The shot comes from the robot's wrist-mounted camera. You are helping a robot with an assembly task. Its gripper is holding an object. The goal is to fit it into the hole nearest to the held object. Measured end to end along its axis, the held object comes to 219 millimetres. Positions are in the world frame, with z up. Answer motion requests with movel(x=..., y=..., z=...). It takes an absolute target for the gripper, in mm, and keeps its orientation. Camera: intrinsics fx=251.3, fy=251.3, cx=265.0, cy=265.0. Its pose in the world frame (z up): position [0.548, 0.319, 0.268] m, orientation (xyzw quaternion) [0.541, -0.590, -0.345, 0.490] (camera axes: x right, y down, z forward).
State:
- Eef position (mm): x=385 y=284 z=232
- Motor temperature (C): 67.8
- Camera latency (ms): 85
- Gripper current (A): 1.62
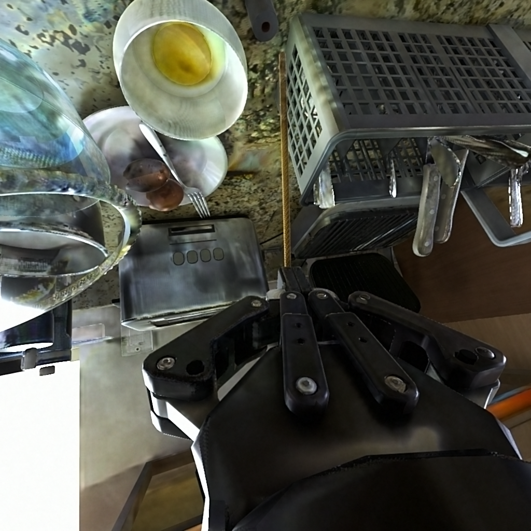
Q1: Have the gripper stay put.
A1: movel(x=385, y=284, z=232)
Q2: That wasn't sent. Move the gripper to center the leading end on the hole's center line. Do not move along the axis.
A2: movel(x=392, y=294, z=232)
